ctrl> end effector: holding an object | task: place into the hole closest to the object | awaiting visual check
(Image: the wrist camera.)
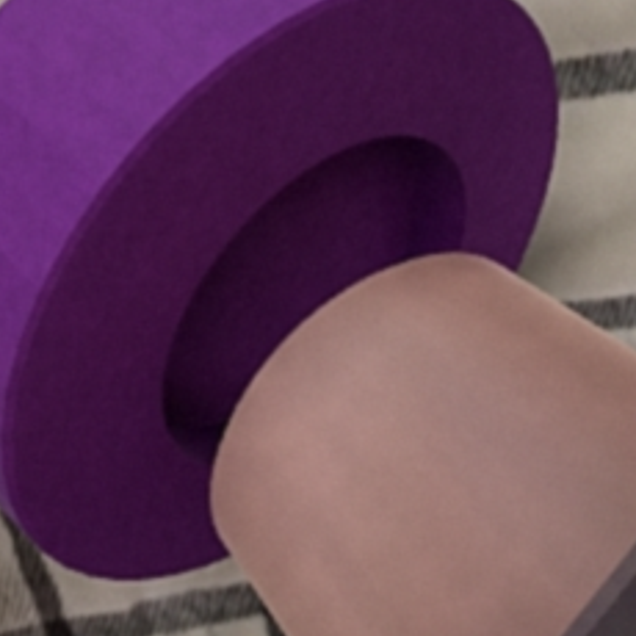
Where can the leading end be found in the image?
(374, 411)

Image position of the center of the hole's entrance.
(327, 310)

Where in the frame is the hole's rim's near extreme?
(238, 229)

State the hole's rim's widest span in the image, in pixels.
399

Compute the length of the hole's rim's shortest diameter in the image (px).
206

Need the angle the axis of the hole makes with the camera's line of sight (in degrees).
60

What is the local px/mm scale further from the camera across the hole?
3.2

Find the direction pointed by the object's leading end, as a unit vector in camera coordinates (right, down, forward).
[-0.68, -0.59, 0.44]

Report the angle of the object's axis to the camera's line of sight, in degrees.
57

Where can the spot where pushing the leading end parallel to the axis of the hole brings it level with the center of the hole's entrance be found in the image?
(292, 342)

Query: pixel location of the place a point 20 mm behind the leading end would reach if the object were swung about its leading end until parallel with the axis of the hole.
(468, 491)

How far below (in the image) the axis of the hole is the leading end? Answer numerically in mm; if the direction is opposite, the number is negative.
7.4

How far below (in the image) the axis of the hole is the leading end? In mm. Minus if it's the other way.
7.4

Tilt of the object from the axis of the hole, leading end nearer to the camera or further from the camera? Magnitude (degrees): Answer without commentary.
8° further

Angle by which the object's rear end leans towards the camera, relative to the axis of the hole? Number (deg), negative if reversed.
8

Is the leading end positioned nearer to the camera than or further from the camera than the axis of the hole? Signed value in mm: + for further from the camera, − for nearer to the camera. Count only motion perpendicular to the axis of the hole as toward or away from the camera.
-1.9

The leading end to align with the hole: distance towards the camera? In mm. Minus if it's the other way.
-1.9

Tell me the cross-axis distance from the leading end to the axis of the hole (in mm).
7.6
